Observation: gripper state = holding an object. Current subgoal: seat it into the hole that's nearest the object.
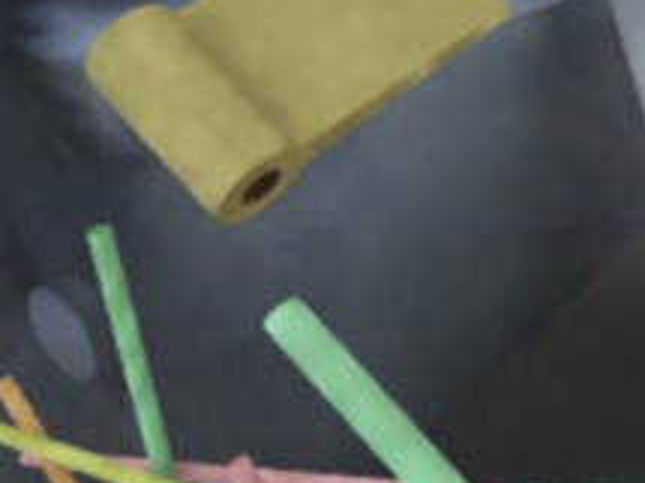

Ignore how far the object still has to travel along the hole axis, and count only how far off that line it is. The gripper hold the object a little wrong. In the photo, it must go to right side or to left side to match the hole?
Right side
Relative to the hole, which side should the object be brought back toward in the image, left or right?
Right
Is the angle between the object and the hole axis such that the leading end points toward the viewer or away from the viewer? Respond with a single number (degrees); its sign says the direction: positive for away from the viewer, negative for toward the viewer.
7.9
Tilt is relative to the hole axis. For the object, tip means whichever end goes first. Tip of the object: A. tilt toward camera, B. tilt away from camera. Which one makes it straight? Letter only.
A
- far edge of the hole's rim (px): (266, 193)
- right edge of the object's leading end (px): (299, 298)
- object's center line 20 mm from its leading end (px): (379, 421)
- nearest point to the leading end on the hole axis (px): (337, 269)
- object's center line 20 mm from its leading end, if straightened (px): (381, 423)
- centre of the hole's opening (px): (261, 186)
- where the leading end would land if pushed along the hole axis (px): (205, 228)
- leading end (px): (282, 313)
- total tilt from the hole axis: 7.9°
